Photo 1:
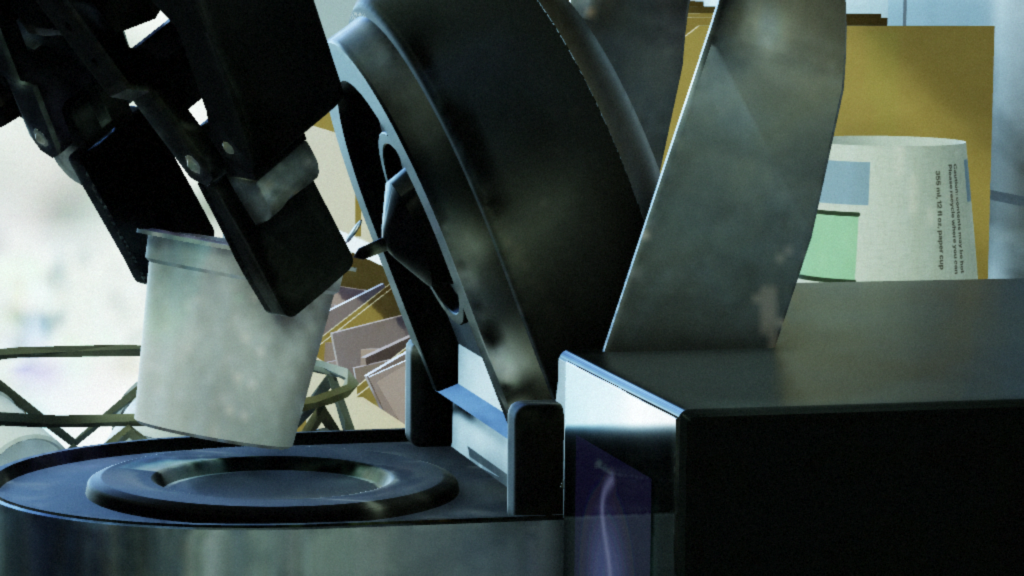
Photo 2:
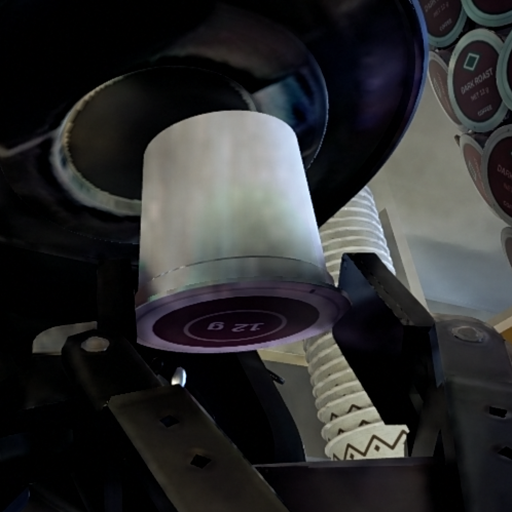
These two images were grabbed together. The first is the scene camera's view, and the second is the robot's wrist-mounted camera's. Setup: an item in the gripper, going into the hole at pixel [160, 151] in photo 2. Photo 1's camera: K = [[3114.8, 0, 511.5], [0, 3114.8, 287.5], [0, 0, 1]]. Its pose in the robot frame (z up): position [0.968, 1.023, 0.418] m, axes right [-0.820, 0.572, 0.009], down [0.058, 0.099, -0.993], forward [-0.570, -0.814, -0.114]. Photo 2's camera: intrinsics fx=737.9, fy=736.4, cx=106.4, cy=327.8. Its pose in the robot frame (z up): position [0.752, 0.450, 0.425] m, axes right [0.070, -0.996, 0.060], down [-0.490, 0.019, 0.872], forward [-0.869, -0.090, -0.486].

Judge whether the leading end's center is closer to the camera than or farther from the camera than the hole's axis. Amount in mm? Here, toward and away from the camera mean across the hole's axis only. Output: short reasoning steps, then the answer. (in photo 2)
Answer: Photo 2: leading end at (218, 151), hole at (160, 151)
Photo 1: leading end at (213, 435), hole at (273, 475)
Let g be the gap along the axis, d the offset away from photo 2's camera, and s the offset to the right in photo 2
s ≈ 14.2 mm
In photo 2 it looks 2.2 mm out along the axis: 0.74 g + 0.67 d - 0.03 s = 2.2
In photo 1 it looks 9.2 mm out along the axis: 0.98 g + 0.13 d + 0.12 s = 9.2
Solving: g = 8.4 mm, d = -5.3 mm
So: 5.3 mm closer

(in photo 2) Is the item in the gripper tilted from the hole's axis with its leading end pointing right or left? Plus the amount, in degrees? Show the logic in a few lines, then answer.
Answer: Leading end at (218, 151)
30 mm back along its center line: (229, 265)
If it were straight, that would be at (236, 252)
The difference has a component of 8.2 px left
At about 4.47 px/mm, that's 8.2 / 4.47 = 1.8 mm
Its back end leans asin(1.8 / 30) = 3° that way, so its leading end points right
So: 3° right

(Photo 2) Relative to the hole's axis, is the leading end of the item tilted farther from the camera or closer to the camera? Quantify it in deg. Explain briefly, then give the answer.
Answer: If it were straight, the item would be seen about 49° from end-on
It's seen about 60° from end-on
Its back end leans 60 - 49 = 11° farther from the camera, so its leading end points closer to the camera
So: 11° closer
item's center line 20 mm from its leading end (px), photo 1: (228, 349)
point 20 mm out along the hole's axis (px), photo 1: (273, 388)
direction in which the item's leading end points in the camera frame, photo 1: [-0.18, 0.98, 0.01]
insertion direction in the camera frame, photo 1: [-0.01, 0.99, 0.11]
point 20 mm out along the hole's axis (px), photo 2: (168, 212)
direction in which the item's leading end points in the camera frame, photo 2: [-0.04, -0.95, 0.30]
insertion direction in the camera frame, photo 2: [-0.06, -0.87, 0.49]
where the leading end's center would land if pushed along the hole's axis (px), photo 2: (214, 126)
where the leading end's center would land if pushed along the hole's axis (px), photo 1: (213, 471)

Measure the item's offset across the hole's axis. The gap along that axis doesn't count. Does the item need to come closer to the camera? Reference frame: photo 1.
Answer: Yes.
